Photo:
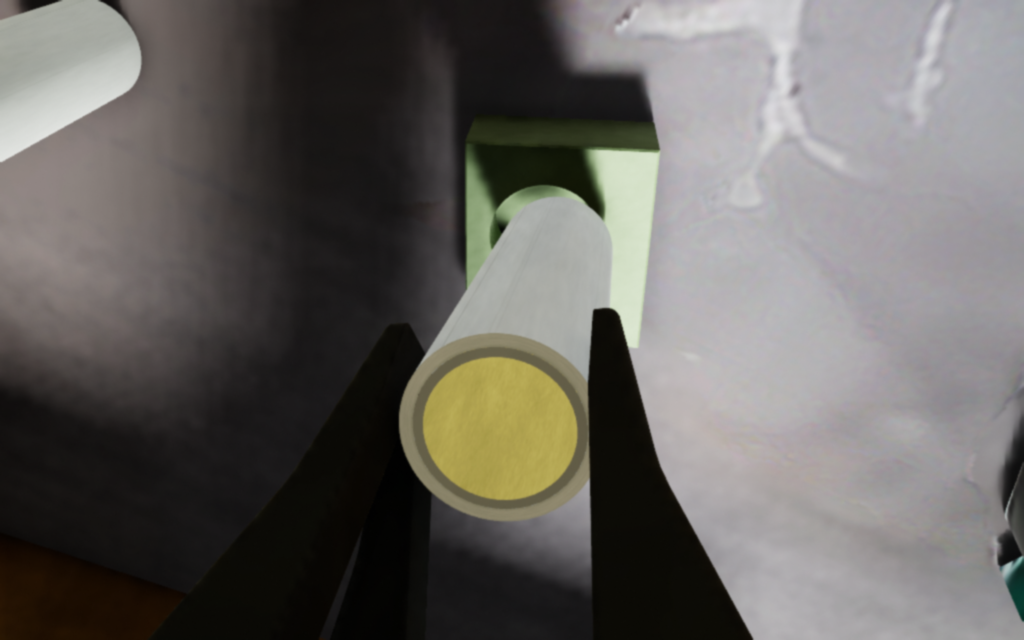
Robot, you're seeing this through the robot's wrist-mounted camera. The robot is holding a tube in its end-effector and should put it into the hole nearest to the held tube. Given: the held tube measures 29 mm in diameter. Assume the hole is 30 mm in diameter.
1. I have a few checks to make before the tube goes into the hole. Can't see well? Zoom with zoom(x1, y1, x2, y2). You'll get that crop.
zoom(320, 110, 850, 640)
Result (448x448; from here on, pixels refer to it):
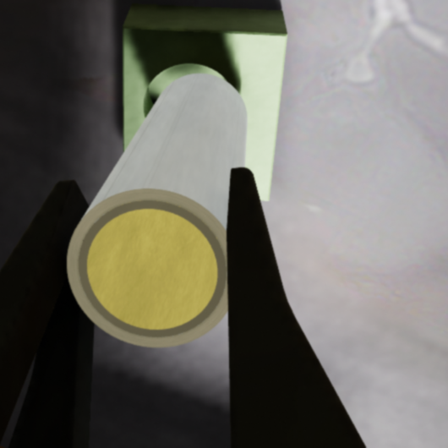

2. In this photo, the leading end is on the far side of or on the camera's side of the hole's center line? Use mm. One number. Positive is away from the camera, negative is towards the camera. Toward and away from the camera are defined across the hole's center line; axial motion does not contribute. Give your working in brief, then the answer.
Leading end at (200, 120), hole at (189, 107)
Gap along the axis ≈ 10.9 mm
Pushed straight in, it lands at (201, 105)
Its miss has a component of 3.1 px towards the camera
Scale that way ≈ 2.87 px/mm
Offset = 3.1 / 2.87 = 1.1 mm
=> -1.1

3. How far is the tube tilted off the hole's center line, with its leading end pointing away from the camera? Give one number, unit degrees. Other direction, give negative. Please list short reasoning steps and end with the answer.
Leading end at (200, 120)
50 mm back along its center line: (185, 167)
If it were straight, that would be at (192, 204)
The difference has a component of 34.1 px towards the camera
At about 3.52 px/mm, that's 34.1 / 3.52 = 9.7 mm
Its tail end leans asin(9.7 / 50) = 11° that way, so its leading end points away from the camera
=> 11

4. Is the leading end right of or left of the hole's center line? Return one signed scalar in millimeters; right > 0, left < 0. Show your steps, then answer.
Leading end at (200, 120), hole at (189, 107)
Gap along the axis ≈ 10.9 mm
Pushed straight in, it lands at (201, 105)
Its miss has a component of 11.3 px right
Scale that way ≈ 3.12 px/mm
Offset = 11.3 / 3.12 = 3.6 mm
=> 3.6

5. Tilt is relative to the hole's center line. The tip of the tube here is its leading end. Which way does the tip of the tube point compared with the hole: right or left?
Right

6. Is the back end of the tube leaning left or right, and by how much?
Left, 3°

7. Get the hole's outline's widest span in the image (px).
94 px

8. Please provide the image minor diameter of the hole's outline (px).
85 px

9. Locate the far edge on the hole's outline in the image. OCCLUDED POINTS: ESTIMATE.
(185, 149)

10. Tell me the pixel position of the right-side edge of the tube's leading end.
(247, 125)

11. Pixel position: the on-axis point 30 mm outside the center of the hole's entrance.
(184, 150)

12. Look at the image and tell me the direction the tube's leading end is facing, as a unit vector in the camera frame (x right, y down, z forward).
[0.12, -0.30, 0.95]

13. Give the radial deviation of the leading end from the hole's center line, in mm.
3.8 mm

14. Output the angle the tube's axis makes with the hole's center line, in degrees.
12°
